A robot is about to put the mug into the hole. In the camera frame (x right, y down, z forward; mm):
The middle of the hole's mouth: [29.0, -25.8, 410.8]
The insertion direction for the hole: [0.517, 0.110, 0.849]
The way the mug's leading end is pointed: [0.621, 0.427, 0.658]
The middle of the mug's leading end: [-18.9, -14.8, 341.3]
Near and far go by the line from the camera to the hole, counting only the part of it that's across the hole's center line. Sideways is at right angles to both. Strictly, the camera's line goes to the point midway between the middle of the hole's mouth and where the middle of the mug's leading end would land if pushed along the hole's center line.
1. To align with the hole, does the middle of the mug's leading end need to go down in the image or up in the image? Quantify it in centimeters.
Up, 2.07 cm

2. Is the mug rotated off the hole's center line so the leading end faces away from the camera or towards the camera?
Towards

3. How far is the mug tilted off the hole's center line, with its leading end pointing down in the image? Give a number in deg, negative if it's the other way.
15
